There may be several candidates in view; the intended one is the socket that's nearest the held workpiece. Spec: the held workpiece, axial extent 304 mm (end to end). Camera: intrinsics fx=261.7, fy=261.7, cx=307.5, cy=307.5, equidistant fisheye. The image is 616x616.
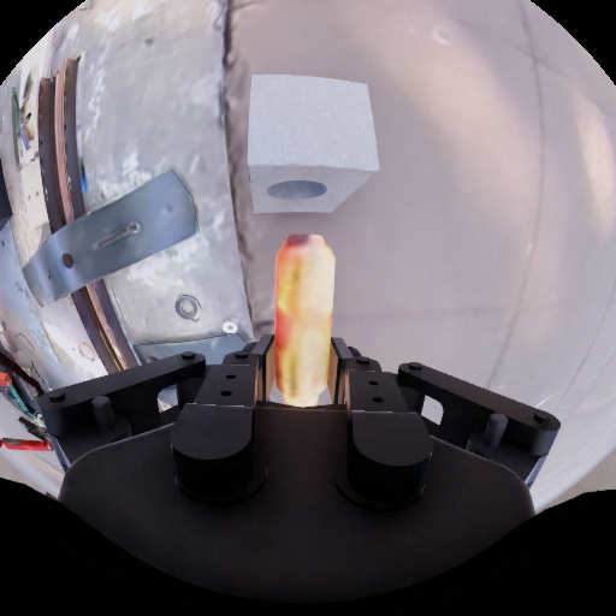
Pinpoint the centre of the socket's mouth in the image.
(296, 191)
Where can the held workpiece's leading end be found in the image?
(306, 237)
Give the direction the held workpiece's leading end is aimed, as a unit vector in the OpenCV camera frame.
[0.04, -0.99, -0.12]
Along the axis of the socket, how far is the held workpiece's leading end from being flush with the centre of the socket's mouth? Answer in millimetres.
25.0 mm
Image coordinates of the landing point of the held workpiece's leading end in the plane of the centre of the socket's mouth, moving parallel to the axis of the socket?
(304, 187)
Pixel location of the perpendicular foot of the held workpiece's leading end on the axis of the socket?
(298, 238)
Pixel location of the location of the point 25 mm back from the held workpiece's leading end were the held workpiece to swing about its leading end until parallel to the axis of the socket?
(308, 289)
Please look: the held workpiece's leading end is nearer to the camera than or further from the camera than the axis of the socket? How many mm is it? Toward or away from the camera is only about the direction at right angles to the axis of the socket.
5.8 mm nearer
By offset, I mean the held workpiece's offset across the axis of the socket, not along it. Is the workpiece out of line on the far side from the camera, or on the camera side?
On the camera side, 5.8 mm.
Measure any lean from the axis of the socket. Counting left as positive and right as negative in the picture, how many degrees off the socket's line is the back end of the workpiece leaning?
4°
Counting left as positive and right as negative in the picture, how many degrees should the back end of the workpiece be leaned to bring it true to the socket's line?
-4°
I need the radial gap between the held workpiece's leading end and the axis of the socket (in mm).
6.9
